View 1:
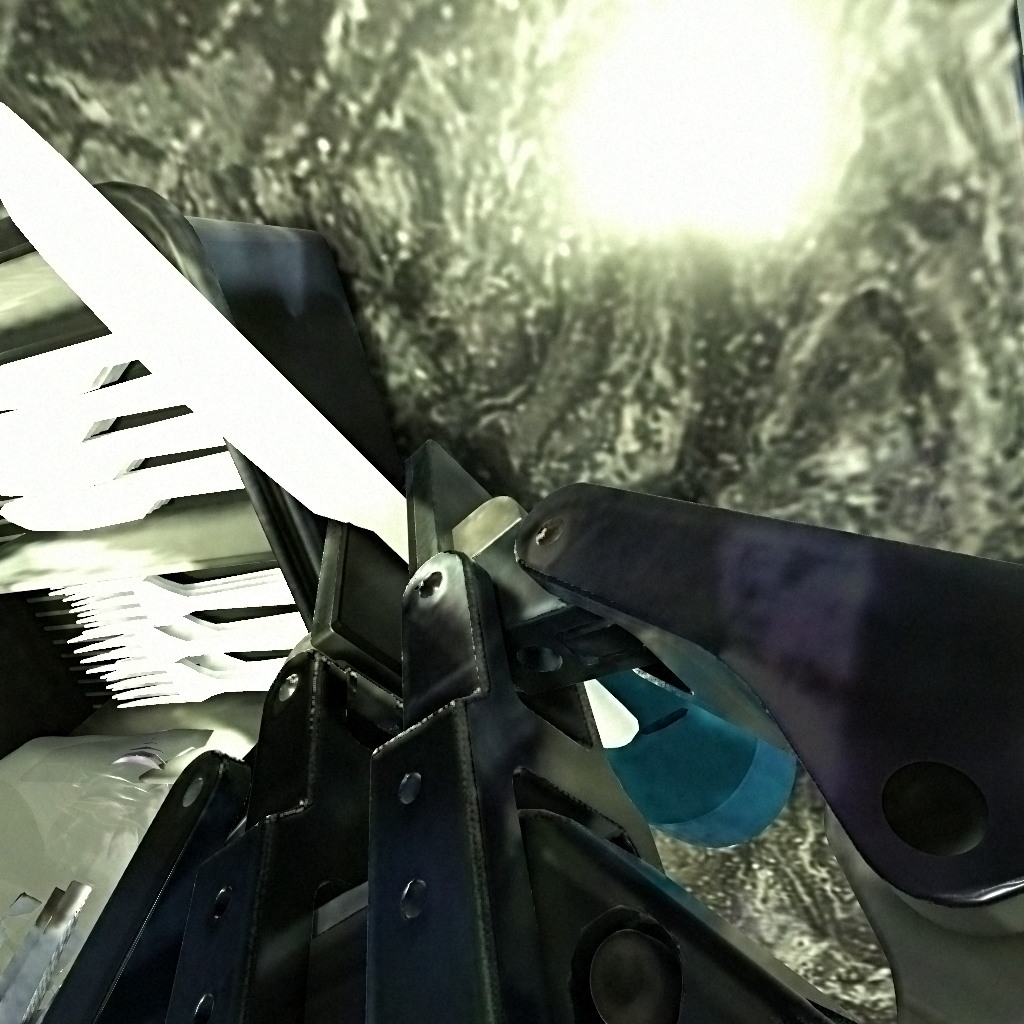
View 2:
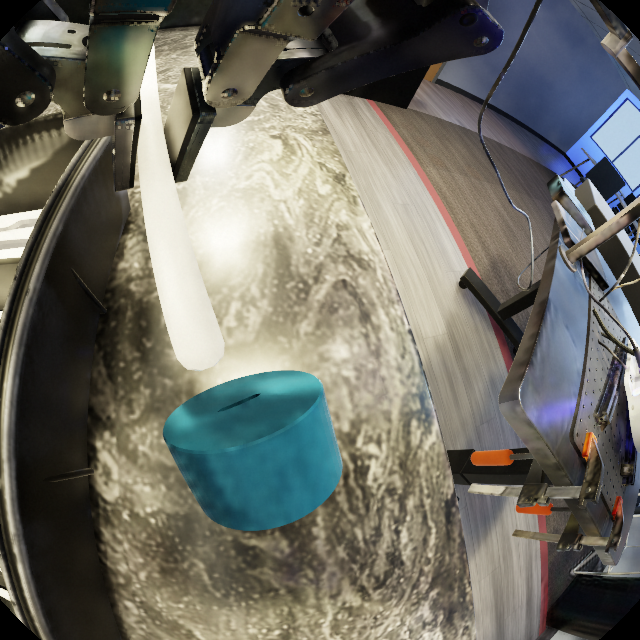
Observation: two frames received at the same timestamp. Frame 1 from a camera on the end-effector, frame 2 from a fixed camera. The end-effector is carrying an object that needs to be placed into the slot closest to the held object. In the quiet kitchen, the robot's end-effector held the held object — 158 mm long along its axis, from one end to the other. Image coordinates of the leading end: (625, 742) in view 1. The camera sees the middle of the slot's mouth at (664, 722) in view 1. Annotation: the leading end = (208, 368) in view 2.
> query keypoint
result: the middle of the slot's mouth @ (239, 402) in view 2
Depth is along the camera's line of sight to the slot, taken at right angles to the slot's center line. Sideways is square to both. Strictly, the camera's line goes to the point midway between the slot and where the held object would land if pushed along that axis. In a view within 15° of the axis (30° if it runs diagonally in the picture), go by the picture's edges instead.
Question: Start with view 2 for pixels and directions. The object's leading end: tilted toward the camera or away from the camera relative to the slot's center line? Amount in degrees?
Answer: toward, 14°
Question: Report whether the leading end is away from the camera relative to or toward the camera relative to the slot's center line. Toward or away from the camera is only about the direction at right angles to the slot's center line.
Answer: toward
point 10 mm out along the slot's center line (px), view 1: (646, 709)
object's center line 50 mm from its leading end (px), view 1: (486, 615)
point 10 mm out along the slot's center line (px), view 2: (228, 370)
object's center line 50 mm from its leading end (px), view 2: (155, 194)
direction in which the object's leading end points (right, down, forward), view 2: [0.37, 0.93, -0.02]
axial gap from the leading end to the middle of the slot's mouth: 14 mm
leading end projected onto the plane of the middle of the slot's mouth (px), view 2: (226, 419)
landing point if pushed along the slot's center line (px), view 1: (652, 759)
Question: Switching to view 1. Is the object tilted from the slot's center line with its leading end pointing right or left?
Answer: right
